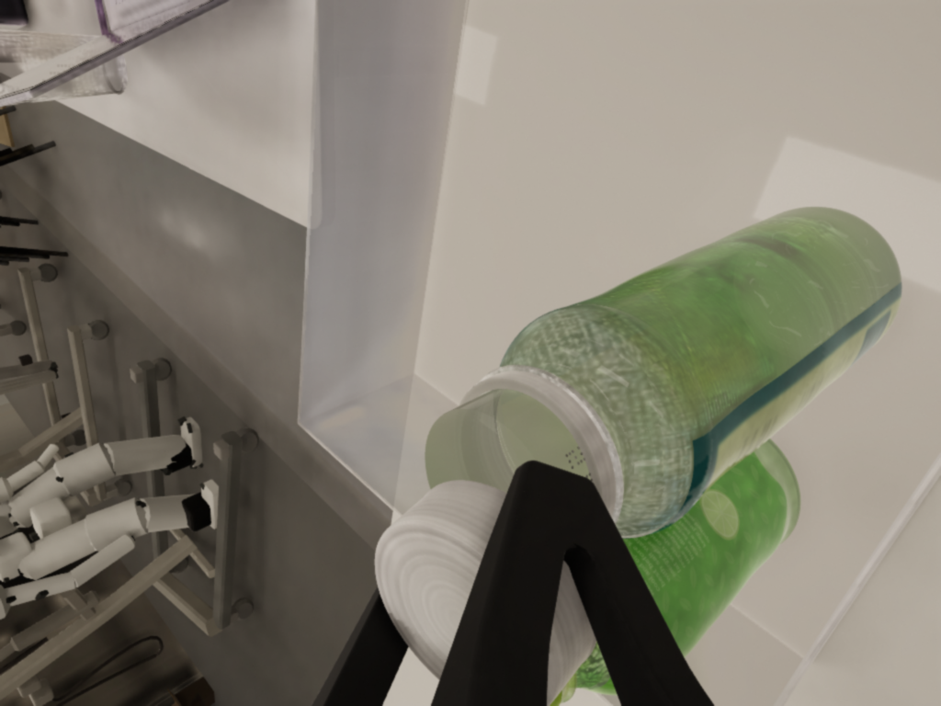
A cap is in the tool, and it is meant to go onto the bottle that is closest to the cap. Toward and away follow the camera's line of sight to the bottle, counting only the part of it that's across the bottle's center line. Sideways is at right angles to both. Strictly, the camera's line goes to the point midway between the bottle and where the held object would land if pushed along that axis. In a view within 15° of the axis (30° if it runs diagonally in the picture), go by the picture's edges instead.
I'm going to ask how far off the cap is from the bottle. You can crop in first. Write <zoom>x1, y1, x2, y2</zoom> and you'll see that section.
<zoom>320, 256, 770, 706</zoom>
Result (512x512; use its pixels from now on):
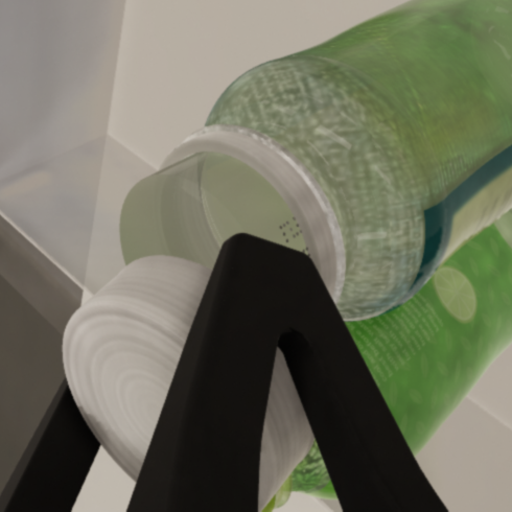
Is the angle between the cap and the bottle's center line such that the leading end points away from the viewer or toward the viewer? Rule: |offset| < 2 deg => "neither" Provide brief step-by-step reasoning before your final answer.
Leading end at x=205, y=365
10 mm back along its center line: x=167, y=405
If it were straight, that would be at x=161, y=398
The difference has a component of 0.7 px toward the viewer
At about 3.47 px/mm, that's 0.7 / 3.47 = 0.2 mm
Its rear end leans asin(0.2 / 10) = 1° that way, so its leading end points away from the viewer
Answer: neither
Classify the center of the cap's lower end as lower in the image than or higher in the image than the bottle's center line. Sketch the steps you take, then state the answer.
Leading end at x=205, y=365, bottle at x=188, y=268
Gap along the axis ≈ 8.1 mm
Pushed straight on, it lands at x=237, y=340
Its miss has a component of 86.9 px toward the bottom of the picture
Scale that way ≈ 6.07 px/mm
Offset = 86.9 / 6.07 = 14.3 mm
Answer: Lower
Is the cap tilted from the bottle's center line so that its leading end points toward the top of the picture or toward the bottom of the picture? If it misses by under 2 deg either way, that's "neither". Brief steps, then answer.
Leading end at x=205, y=365
10 mm back along its center line: x=167, y=405
If it were straight, that would be at x=161, y=398
The difference has a component of 8.7 px toward the bottom of the picture
At about 6.87 px/mm, that's 8.7 / 6.87 = 1.3 mm
Its rear end leans asin(1.3 / 10) = 7° that way, so its leading end points toward the top of the picture
Answer: Up
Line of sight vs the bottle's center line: 53 deg
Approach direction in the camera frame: [0.69, -0.29, 0.66]
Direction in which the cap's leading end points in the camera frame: [0.61, -0.38, 0.70]
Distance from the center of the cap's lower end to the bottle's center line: 14.3 mm
